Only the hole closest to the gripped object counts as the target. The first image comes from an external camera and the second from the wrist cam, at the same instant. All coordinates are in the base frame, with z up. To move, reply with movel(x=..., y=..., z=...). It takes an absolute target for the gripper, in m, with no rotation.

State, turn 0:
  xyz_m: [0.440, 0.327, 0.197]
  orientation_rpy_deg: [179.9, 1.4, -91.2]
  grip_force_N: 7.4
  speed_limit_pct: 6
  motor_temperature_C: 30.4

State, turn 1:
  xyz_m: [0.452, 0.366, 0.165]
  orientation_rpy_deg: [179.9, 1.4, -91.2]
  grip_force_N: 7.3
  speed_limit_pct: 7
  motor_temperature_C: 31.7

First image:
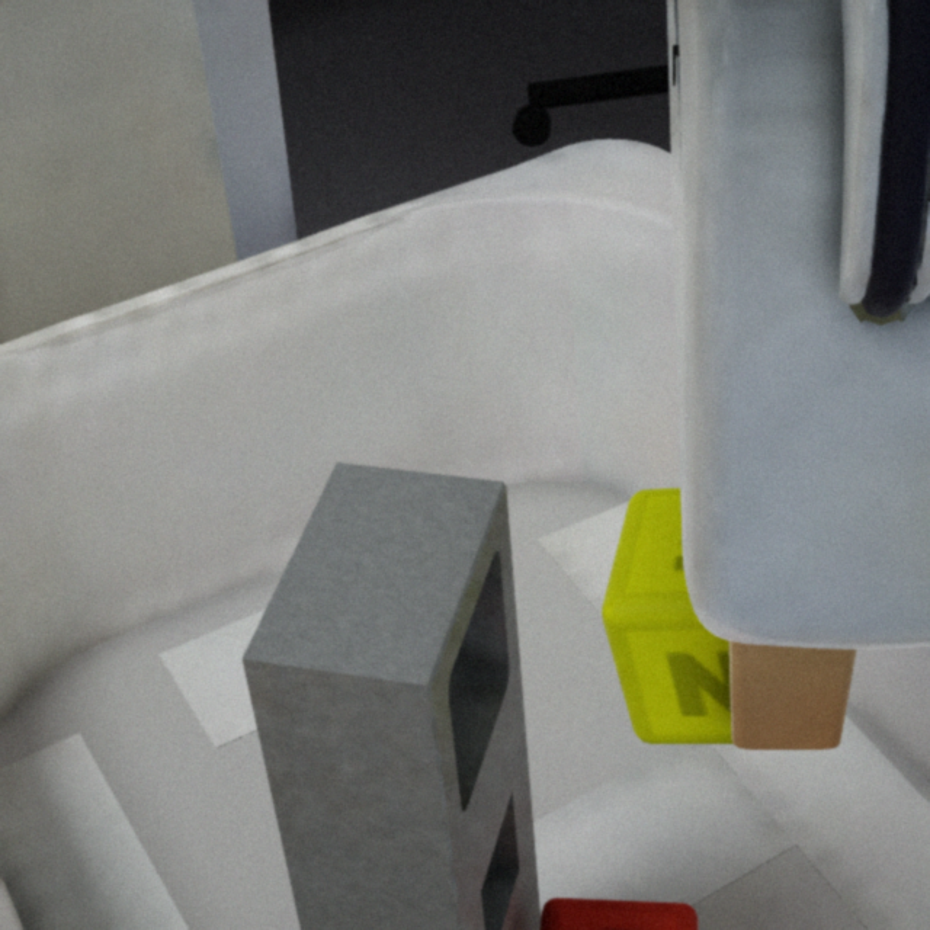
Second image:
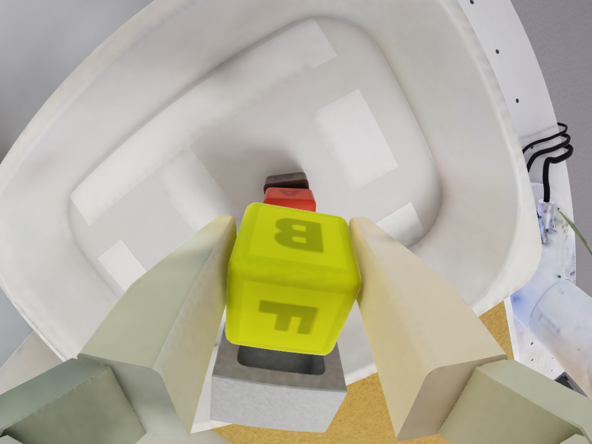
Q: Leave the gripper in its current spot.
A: movel(x=0.452, y=0.366, z=0.165)

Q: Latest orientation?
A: [179.9, 1.4, -91.2]

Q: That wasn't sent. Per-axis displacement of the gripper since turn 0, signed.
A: [0.012, 0.039, -0.032]
